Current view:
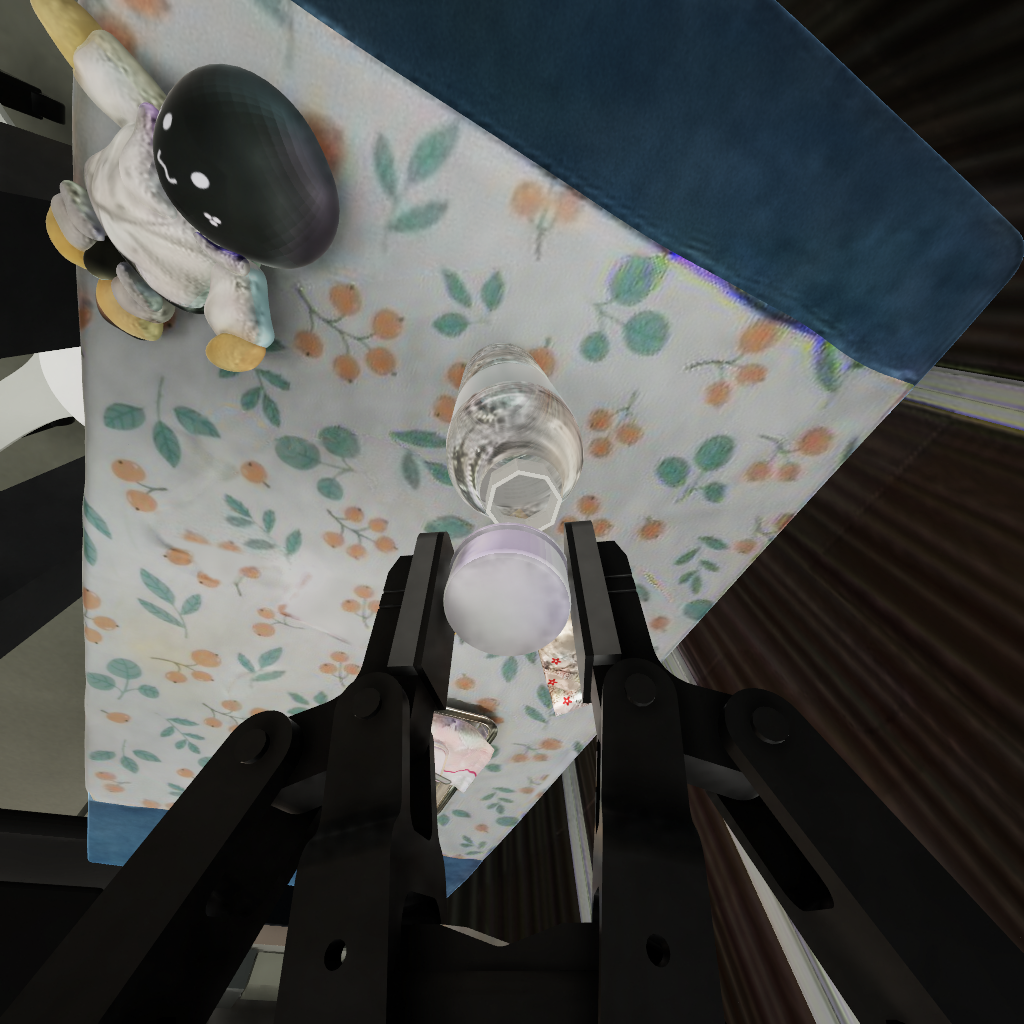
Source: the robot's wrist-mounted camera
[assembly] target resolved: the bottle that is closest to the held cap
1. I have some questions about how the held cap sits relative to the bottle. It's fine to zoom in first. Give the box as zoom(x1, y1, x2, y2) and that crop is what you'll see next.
zoom(390, 430, 670, 710)
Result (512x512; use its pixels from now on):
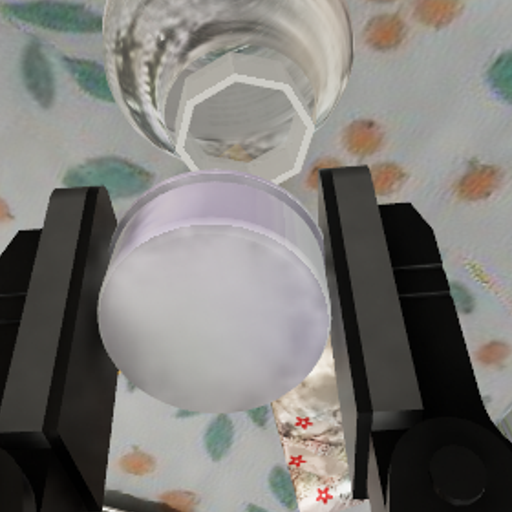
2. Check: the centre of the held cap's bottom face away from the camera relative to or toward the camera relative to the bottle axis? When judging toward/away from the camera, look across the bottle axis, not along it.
away
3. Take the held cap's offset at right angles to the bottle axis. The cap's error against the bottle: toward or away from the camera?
Away
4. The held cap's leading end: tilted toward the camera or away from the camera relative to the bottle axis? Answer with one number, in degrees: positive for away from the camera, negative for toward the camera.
6.0
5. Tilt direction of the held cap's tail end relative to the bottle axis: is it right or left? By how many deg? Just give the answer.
left, 4.4 degrees
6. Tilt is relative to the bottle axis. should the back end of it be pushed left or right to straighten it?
right
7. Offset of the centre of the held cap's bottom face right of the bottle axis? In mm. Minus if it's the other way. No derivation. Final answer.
-7.0
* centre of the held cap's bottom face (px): (218, 267)
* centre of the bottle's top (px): (245, 138)
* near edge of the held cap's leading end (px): (204, 168)
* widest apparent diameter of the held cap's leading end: 219 px
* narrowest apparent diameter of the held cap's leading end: 187 px
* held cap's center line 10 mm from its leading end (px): (215, 309)
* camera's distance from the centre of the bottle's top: 13.7 cm
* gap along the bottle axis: 35.2 mm
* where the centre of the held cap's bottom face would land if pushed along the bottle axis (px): (208, 149)
